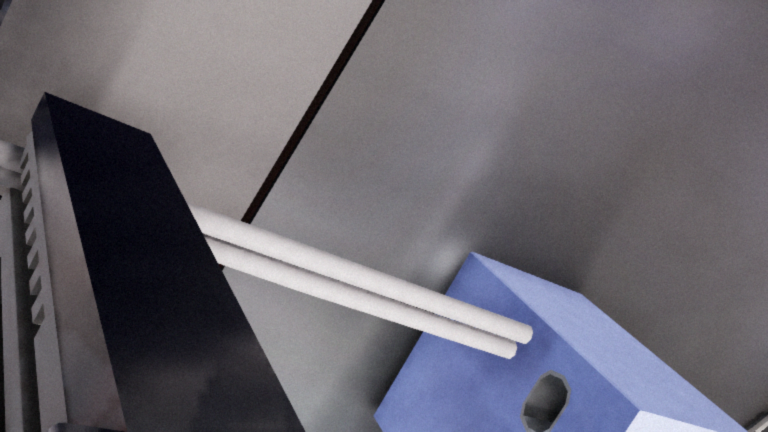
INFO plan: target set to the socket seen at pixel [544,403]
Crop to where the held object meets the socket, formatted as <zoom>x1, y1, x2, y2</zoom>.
<zoom>380, 152, 660, 432</zoom>
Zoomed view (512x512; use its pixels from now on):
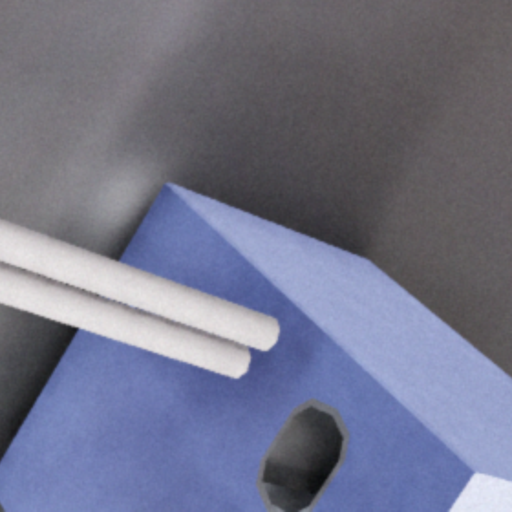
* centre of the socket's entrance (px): (301, 460)
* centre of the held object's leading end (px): (257, 348)
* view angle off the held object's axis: 48 degrees
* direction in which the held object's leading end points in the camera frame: [0.80, 0.33, 0.49]
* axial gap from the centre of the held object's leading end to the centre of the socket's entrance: 7 mm
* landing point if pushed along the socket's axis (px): (311, 366)

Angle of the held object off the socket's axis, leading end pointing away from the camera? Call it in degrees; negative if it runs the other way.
-3

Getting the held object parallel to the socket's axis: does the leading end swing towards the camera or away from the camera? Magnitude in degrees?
away, 3 degrees

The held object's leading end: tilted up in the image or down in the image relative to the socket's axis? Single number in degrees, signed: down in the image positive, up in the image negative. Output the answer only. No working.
1

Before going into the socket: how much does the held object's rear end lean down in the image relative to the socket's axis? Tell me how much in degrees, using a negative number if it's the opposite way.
-1

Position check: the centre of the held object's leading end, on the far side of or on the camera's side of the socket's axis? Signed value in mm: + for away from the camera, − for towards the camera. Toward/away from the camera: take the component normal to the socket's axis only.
2

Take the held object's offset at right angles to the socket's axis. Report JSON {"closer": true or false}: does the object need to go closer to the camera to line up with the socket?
{"closer": true}
